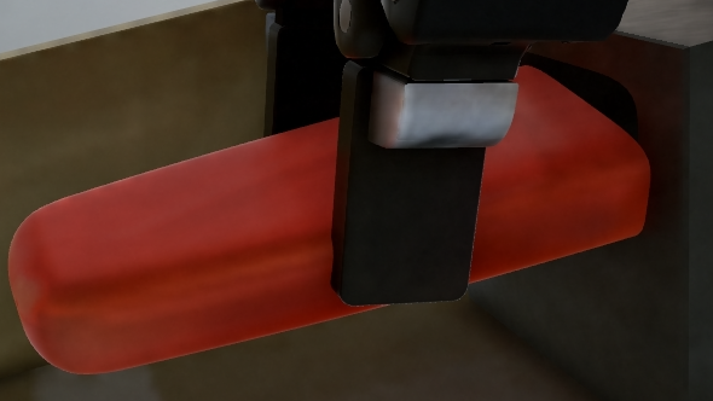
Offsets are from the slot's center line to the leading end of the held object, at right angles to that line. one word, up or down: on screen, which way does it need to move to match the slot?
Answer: up
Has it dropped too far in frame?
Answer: Yes
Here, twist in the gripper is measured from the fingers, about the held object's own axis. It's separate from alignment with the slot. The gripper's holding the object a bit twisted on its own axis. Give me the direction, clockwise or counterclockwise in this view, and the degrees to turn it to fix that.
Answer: Counterclockwise, 12°
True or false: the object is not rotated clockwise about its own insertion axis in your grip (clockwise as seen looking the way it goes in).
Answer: False
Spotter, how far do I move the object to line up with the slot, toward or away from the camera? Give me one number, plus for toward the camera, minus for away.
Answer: -3 mm
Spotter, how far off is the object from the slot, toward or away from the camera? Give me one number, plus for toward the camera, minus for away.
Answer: +3 mm
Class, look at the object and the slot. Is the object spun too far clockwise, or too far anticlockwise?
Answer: clockwise
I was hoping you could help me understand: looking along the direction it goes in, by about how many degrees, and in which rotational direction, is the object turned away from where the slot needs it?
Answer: 12° clockwise
